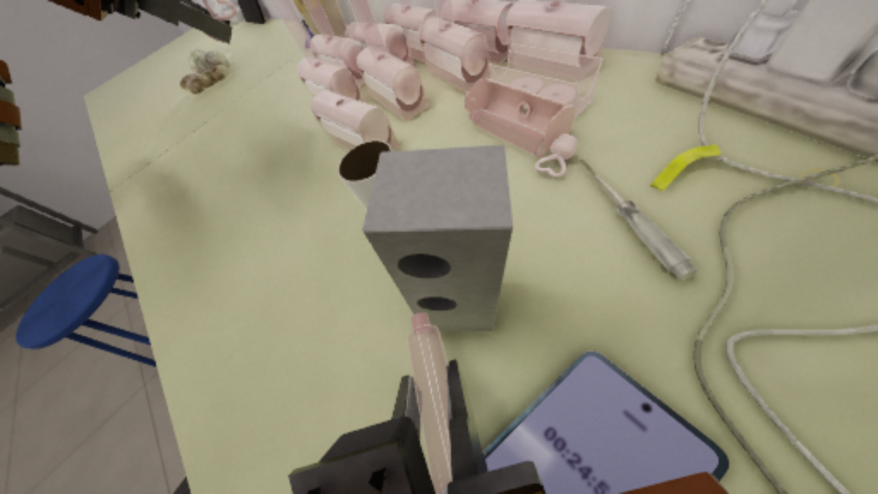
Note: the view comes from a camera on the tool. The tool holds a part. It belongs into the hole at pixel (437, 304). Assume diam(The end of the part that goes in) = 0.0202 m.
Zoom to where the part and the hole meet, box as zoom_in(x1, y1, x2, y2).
zoom_in(290, 270, 500, 480)
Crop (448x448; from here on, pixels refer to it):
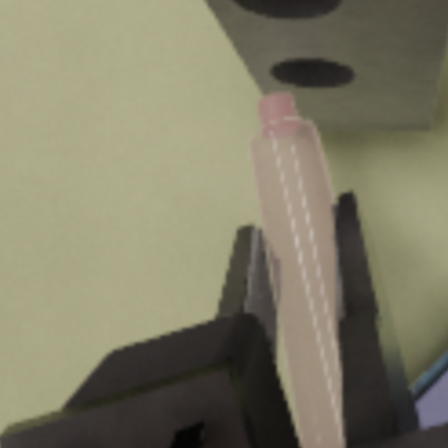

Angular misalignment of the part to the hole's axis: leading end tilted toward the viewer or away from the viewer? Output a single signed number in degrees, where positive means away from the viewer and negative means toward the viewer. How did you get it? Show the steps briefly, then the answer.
If it were straight, the part would be seen about 73° from end-on
It's seen about 70° from end-on
Its tail end leans 73 - 70 = 3° toward the viewer, so its leading end points away from the viewer
Answer: 3

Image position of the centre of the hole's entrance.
(312, 74)

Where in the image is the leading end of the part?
(274, 99)

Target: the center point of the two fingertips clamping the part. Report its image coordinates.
(305, 235)

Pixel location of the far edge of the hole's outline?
(310, 87)

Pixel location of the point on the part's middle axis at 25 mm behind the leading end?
(293, 187)

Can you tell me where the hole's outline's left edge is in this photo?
(269, 71)

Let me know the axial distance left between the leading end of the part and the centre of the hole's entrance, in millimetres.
3.8 mm

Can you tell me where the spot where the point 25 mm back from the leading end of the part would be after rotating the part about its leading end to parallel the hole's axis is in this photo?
(266, 191)

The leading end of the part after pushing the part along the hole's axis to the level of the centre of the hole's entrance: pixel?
(275, 86)

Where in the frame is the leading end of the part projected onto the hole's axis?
(312, 87)
